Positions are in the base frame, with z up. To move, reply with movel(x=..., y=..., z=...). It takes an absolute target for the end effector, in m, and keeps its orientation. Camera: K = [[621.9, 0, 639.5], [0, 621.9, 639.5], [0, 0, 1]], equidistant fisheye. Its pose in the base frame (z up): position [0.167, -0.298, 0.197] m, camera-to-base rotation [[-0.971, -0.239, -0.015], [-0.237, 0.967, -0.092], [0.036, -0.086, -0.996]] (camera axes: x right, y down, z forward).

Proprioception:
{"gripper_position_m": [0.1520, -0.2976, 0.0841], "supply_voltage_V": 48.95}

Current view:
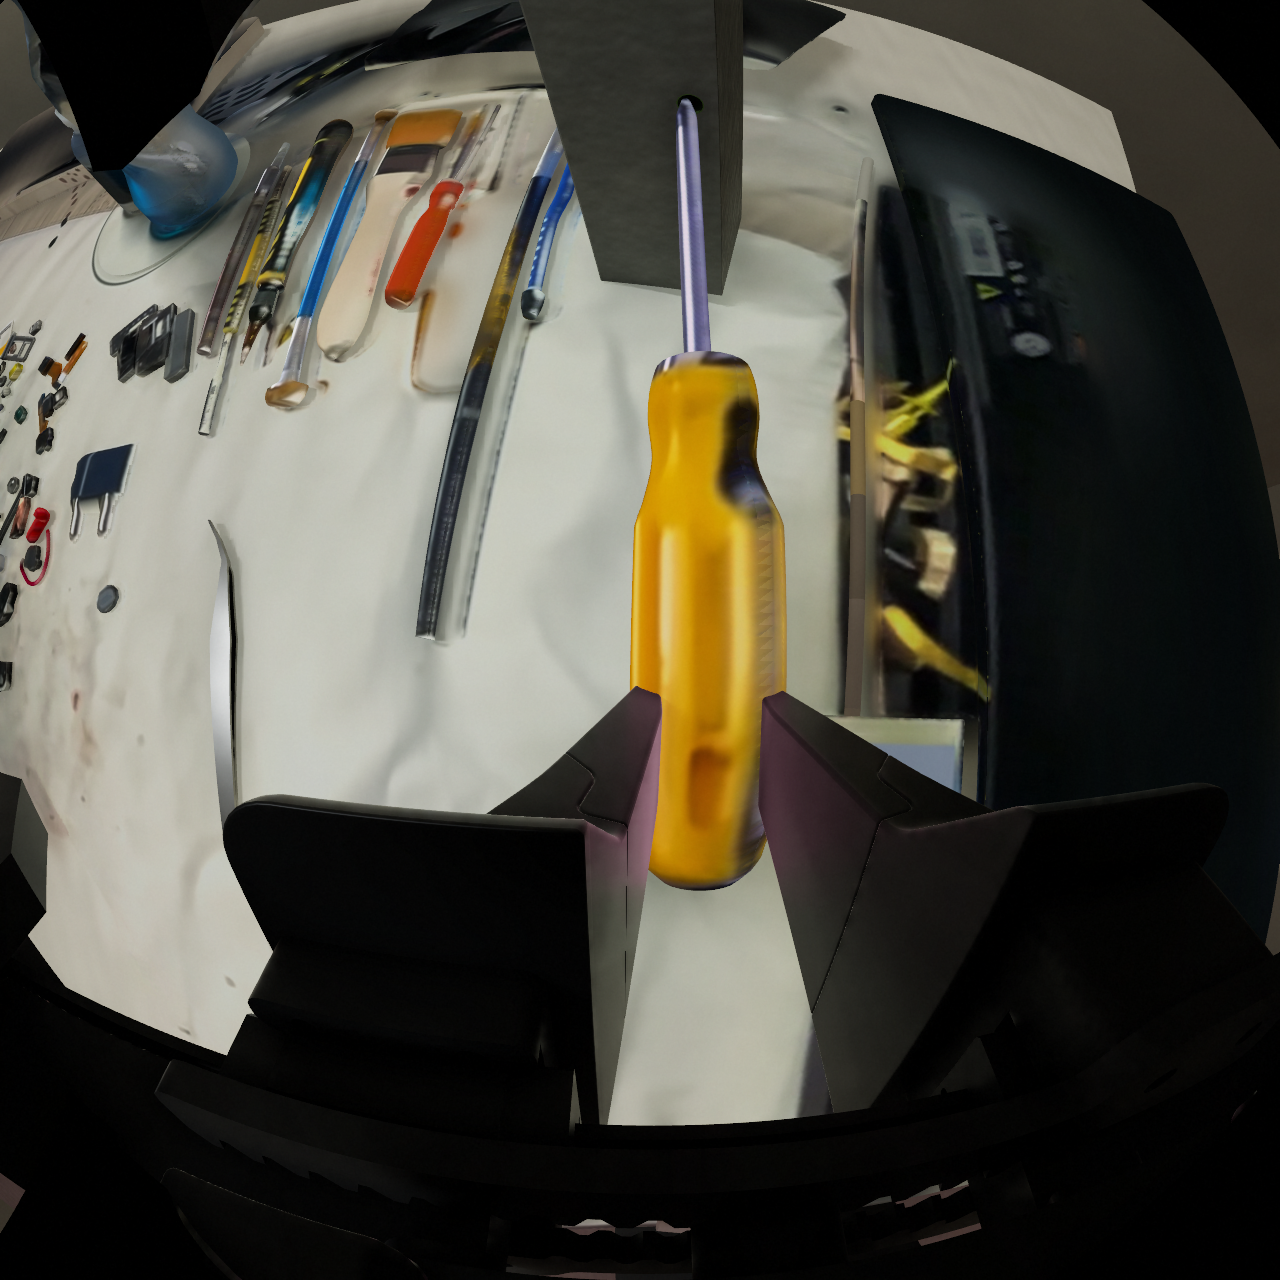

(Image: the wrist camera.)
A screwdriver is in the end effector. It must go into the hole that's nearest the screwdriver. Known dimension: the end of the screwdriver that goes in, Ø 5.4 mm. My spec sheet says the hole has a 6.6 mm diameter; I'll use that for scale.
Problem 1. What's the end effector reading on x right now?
0.1520
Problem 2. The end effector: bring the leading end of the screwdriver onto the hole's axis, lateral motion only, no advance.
movel(x=0.1514, y=-0.2976, z=0.0795)
